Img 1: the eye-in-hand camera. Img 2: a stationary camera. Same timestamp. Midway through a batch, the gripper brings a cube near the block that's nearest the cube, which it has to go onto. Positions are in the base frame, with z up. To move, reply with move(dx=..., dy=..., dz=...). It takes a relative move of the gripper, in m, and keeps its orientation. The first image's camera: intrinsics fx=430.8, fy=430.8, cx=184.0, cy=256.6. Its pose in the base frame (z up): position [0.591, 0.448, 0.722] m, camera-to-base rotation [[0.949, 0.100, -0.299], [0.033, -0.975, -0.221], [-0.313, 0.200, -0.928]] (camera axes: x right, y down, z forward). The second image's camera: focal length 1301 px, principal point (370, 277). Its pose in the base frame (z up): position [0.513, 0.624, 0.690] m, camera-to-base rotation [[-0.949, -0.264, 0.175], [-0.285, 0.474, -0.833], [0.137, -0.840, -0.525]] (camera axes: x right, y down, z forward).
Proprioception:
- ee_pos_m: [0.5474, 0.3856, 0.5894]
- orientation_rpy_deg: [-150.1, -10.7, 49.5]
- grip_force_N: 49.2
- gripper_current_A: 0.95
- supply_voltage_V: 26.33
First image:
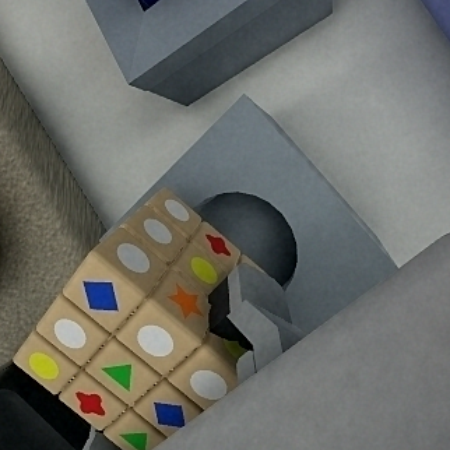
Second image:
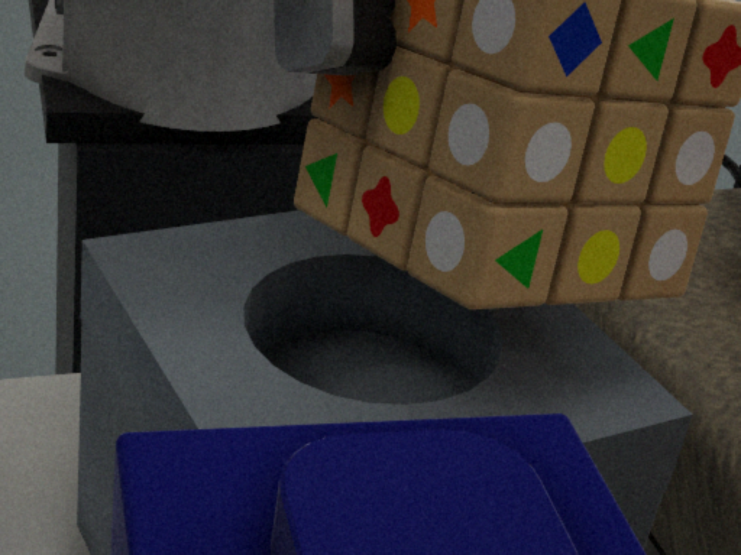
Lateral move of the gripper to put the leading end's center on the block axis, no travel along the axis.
move(dx=0.0179, dy=0.0093, dz=0.0000)
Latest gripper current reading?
0.95 A
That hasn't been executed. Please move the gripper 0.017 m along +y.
move(dx=0.0000, dy=0.0170, dz=0.0000)
